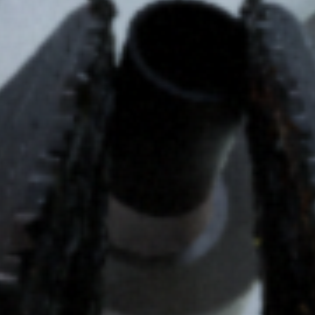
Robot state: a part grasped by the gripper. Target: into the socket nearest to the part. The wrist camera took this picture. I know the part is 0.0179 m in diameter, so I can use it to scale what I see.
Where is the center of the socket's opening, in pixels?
[146, 191]
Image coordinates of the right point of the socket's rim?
[212, 214]
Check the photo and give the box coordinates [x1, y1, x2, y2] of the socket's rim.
[77, 133, 214, 254]
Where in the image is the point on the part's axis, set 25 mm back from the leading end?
[194, 46]
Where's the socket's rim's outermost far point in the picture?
[163, 138]
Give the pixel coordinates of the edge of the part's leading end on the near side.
[136, 218]
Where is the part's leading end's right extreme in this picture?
[213, 189]
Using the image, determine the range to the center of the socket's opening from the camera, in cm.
15.7 cm
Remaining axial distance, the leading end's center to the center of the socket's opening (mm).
3.4 mm
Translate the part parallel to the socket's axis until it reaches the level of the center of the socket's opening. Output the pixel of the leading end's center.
[148, 181]
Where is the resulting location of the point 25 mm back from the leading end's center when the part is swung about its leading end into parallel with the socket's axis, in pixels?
[190, 49]
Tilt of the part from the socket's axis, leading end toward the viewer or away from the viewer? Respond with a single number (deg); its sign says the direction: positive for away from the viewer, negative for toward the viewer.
-2
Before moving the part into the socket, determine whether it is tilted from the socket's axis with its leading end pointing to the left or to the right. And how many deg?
Left, 1°
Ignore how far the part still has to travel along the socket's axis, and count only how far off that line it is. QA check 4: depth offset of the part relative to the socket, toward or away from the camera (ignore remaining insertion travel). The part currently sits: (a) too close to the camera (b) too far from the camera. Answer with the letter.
b
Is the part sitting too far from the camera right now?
Yes
